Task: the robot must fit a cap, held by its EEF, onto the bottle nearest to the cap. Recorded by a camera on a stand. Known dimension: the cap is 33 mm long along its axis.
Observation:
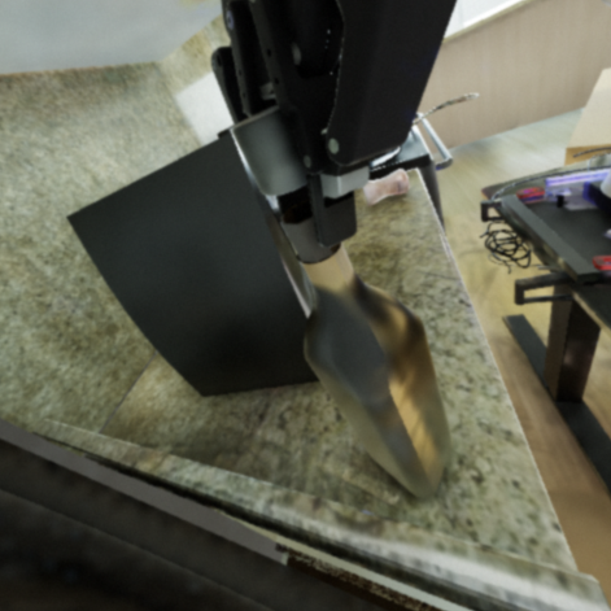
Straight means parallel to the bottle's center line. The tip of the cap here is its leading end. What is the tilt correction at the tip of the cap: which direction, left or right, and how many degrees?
Right, 3°
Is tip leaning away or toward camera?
away
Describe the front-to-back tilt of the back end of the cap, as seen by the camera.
Leaning toward the camera
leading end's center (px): (289, 181)
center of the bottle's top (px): (301, 211)
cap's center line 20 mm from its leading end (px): (274, 142)
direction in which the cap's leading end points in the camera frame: [0.37, 0.78, 0.51]
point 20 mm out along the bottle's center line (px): (285, 177)
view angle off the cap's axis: 71°
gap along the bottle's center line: 17.0 mm
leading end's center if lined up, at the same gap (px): (288, 183)
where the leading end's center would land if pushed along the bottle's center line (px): (302, 209)
